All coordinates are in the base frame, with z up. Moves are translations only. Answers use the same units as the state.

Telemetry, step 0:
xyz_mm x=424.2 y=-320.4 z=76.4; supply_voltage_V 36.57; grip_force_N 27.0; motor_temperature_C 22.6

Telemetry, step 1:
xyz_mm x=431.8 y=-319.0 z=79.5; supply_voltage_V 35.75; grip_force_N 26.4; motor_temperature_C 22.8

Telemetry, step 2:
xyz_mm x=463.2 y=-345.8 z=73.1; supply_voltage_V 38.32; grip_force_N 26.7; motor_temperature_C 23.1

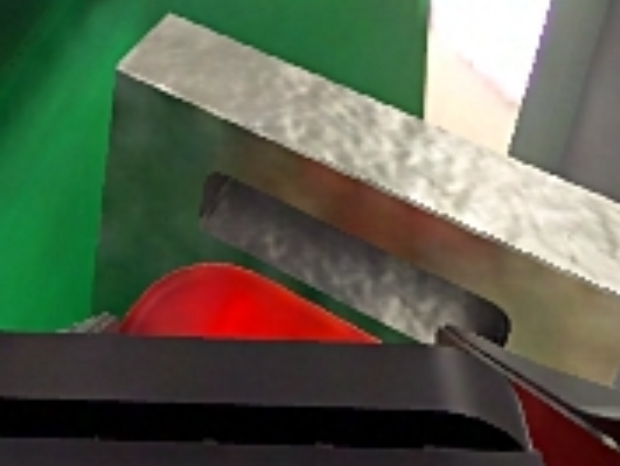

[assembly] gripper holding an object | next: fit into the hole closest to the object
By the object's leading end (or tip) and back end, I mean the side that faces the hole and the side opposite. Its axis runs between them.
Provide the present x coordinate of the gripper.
463.2 mm

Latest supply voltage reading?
38.32 V

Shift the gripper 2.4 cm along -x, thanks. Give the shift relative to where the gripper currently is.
x=-24.0 y=0.0 z=0.0

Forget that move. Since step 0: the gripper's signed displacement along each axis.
x=39.0 y=-25.4 z=-3.3
